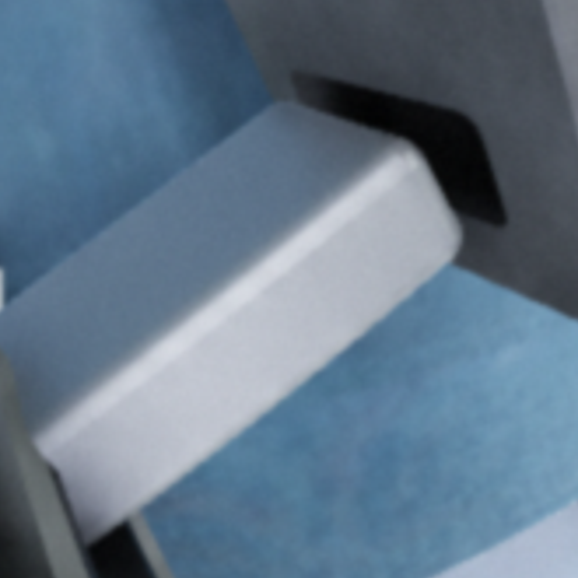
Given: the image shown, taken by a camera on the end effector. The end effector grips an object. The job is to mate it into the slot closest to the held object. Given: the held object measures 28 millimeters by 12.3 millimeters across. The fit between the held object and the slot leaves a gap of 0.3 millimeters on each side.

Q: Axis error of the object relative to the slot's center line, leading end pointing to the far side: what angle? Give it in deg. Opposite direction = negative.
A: -8

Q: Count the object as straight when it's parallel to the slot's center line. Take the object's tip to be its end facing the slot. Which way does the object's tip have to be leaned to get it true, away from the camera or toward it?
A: Away

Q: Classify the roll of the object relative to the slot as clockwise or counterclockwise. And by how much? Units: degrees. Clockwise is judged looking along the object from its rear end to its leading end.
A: Counterclockwise, 7°

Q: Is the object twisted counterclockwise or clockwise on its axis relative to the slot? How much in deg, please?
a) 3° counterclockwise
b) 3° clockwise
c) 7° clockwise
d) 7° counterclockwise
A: d

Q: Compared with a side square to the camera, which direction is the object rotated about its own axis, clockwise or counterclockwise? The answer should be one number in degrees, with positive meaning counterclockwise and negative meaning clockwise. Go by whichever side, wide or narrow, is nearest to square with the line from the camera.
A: -27

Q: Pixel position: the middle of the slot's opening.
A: [389, 142]

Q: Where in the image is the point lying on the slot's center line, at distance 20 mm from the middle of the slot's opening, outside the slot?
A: [234, 265]

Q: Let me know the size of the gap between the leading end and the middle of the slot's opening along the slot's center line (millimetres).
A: 2.9 mm

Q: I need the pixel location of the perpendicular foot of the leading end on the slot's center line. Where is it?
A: [368, 159]

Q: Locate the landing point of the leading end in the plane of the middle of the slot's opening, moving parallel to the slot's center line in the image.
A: [390, 143]
